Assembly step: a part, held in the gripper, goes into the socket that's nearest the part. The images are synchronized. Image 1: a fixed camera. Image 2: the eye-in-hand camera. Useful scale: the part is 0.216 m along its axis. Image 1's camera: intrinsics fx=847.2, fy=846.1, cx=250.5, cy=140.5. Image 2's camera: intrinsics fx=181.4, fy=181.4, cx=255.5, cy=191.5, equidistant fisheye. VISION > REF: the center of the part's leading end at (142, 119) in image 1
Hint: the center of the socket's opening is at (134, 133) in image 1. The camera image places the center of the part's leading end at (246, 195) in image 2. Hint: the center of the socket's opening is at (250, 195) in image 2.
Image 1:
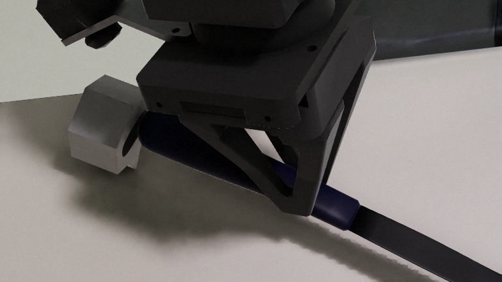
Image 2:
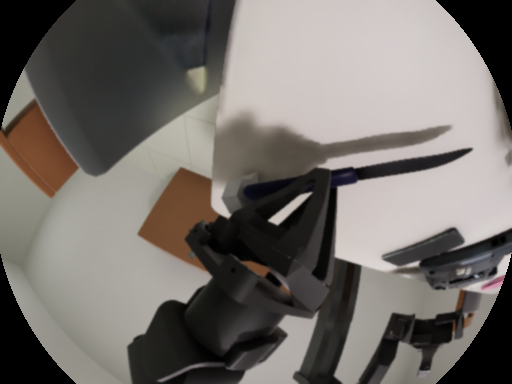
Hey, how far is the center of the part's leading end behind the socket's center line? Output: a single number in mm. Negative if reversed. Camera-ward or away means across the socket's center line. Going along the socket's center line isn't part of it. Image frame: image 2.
-7.3
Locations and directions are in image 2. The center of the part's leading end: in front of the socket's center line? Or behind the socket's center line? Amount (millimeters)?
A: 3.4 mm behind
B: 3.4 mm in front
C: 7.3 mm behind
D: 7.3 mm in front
D
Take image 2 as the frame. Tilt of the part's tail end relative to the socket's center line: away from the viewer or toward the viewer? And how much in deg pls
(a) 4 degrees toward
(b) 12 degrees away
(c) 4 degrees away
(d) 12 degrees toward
c
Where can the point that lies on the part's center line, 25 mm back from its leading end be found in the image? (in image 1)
(189, 140)
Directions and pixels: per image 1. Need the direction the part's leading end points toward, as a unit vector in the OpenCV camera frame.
[-0.90, -0.41, 0.14]
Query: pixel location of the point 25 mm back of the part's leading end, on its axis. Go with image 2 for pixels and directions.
(266, 191)
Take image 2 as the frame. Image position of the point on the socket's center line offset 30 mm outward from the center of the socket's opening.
(272, 191)
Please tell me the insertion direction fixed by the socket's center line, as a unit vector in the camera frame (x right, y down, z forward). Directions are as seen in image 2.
[-0.74, 0.14, 0.66]
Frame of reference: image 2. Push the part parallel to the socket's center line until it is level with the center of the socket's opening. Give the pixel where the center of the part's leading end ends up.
(246, 195)
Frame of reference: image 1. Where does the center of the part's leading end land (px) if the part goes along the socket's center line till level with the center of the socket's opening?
(140, 118)
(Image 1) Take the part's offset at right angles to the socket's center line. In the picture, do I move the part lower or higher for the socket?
Move it lower in the picture.
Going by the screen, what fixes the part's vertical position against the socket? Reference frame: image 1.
Bring it lower
